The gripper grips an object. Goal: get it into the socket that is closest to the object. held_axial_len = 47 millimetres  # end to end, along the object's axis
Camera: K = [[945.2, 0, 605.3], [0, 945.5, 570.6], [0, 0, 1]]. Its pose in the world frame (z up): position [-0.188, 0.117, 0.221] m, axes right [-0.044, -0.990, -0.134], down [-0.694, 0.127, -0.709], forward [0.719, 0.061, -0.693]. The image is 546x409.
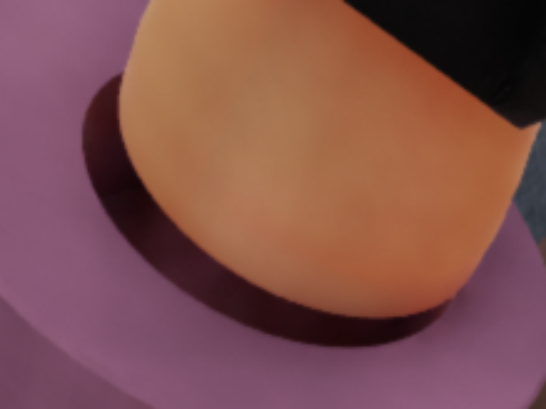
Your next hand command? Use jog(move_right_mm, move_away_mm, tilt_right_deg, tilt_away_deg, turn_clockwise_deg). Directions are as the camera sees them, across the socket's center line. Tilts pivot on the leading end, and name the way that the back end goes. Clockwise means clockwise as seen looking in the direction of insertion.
jog(-1.2, -2.0, -1, 0, 0)
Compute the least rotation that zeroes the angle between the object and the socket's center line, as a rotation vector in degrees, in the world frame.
[-1, 0, 0]
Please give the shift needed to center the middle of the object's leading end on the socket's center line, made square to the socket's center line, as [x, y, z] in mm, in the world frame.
[-1.9, 1.2, 0.5]
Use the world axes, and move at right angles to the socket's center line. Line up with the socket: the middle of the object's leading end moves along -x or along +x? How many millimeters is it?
-x, 1.9 mm
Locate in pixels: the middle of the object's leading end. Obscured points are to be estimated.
(314, 182)
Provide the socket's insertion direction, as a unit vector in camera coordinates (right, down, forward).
[-0.54, 0.47, 0.70]
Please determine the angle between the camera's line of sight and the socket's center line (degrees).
51.9°
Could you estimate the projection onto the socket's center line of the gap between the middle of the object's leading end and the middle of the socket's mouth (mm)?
1.9 mm
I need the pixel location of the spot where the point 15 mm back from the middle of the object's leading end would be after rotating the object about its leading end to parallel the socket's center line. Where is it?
(368, 58)
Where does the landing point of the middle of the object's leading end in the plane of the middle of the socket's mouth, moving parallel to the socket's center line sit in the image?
(308, 196)
